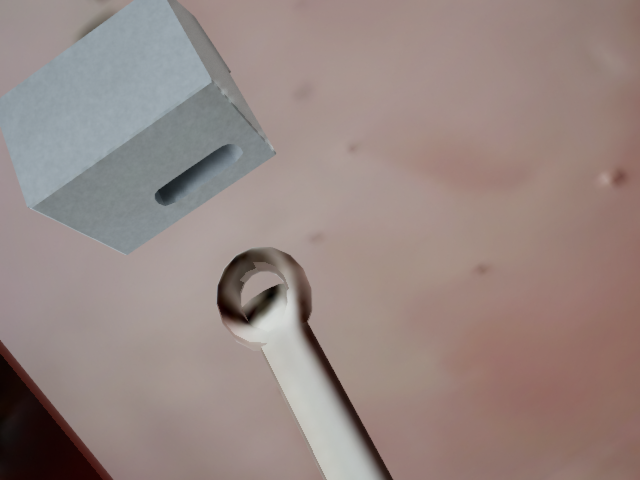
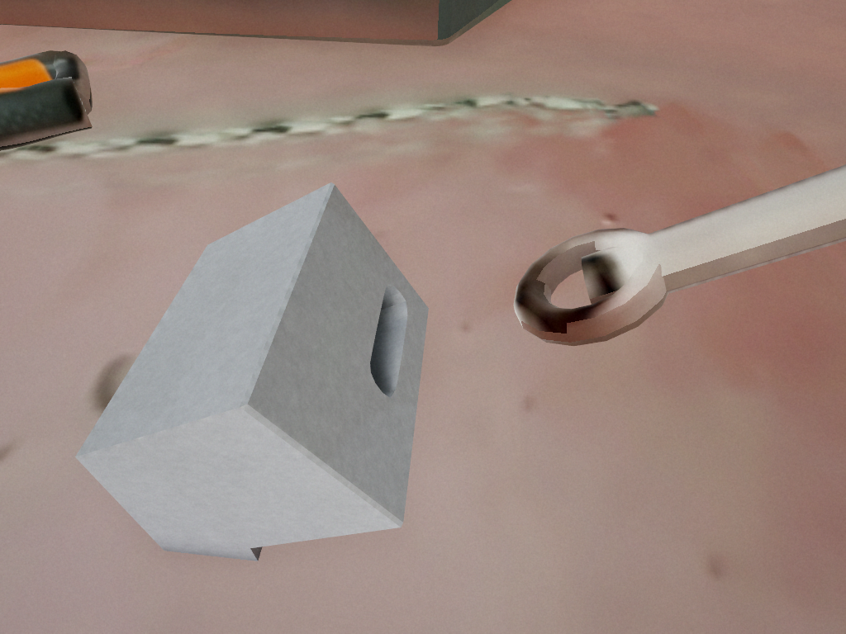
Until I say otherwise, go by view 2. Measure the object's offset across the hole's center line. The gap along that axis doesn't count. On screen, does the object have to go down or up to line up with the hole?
Up

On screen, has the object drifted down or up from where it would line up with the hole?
Down

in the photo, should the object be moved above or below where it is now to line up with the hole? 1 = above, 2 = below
1

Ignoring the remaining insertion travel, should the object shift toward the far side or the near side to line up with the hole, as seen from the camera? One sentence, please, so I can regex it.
It should shift toward the near side.
